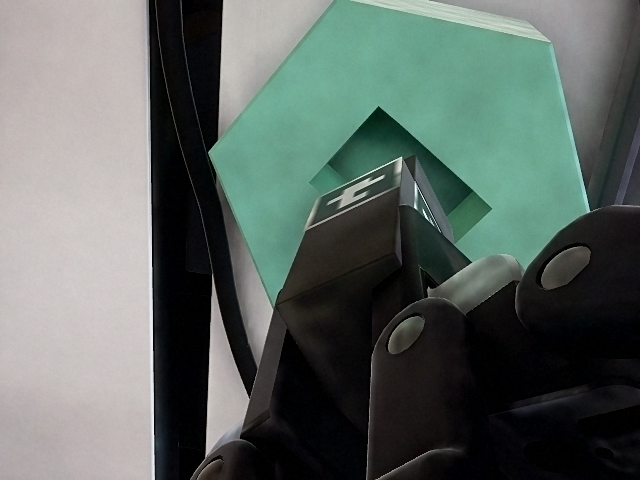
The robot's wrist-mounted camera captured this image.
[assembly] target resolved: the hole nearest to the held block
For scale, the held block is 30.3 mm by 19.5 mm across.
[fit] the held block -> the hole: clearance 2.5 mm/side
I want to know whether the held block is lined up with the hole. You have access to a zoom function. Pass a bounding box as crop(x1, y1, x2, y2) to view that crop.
crop(270, 60, 610, 400)
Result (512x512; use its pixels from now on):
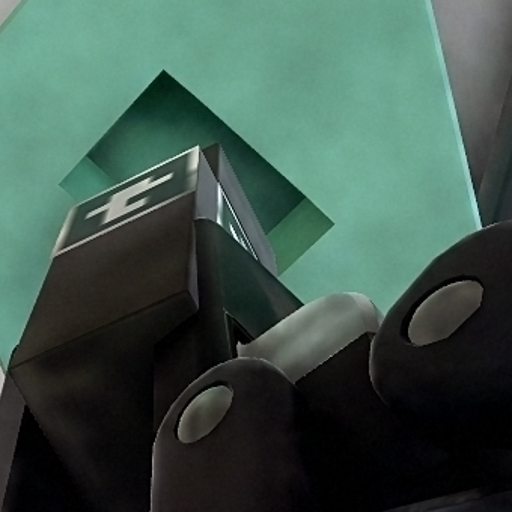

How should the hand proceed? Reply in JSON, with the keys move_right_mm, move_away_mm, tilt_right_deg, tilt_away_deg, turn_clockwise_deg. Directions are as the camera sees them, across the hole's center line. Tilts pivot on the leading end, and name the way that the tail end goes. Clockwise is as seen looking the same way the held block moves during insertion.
{"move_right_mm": 0.8, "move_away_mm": -2.6, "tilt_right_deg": 0, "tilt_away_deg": 2, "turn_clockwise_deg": -21}

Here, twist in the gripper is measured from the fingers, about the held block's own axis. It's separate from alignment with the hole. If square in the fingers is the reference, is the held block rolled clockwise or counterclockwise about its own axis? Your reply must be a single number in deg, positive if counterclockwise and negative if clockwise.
-14

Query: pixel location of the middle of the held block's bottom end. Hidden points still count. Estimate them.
(188, 226)

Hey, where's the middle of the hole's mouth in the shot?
(195, 204)

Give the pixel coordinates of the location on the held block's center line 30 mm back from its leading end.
(181, 305)

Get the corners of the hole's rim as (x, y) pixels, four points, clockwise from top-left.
(164, 68), (336, 223), (223, 328), (56, 185)

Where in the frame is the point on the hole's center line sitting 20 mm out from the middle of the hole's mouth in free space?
(192, 254)

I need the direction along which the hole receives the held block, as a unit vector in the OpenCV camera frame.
[0.13, -0.40, 0.91]

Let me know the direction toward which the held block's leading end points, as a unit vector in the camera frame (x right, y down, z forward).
[0.13, -0.37, 0.92]

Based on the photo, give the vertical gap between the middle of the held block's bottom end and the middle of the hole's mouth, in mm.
2.9 mm

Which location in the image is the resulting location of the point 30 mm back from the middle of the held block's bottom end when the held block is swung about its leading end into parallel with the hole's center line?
(181, 311)

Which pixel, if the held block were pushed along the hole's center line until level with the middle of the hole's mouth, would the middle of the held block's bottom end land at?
(189, 219)

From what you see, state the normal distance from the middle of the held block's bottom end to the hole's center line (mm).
2.7 mm
